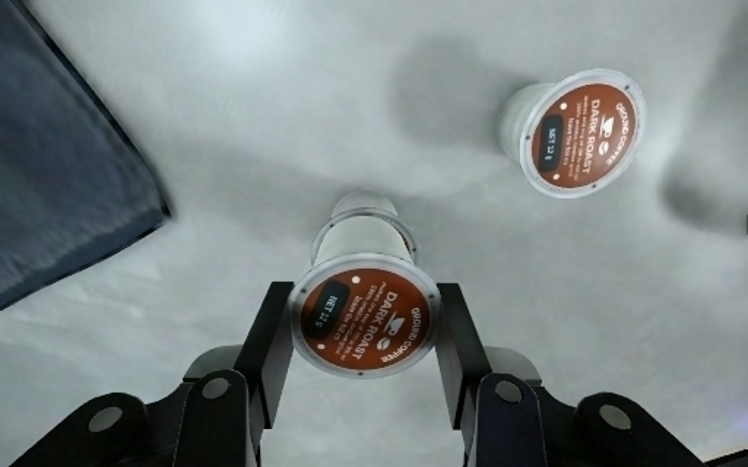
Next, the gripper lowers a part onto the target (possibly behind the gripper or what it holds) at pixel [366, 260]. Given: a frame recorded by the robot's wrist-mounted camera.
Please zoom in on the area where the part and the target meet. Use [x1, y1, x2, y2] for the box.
[240, 150, 480, 390]
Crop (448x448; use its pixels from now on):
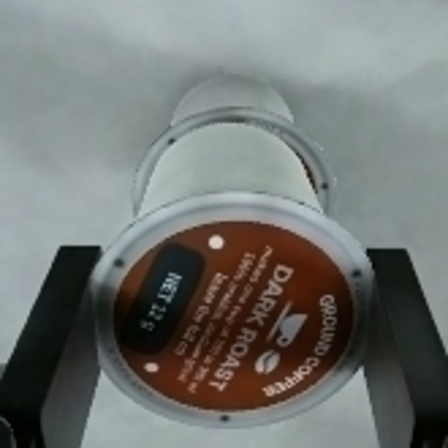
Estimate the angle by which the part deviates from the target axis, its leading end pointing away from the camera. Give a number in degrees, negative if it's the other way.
0
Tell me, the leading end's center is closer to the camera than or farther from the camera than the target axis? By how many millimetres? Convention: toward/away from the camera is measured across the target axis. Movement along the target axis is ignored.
closer, 6.0 mm
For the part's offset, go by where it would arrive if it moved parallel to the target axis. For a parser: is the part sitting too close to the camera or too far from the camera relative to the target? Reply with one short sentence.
It is too close to the camera.
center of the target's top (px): (235, 205)
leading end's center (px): (229, 194)
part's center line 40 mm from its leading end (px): (233, 305)
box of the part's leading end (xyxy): [149, 121, 307, 260]
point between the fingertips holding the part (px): (234, 283)
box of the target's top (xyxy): [146, 123, 323, 277]
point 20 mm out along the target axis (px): (237, 252)
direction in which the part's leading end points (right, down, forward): [-0.05, -0.43, 0.90]
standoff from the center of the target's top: 5.2 mm
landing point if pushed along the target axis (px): (228, 183)
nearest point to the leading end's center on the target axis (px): (235, 216)
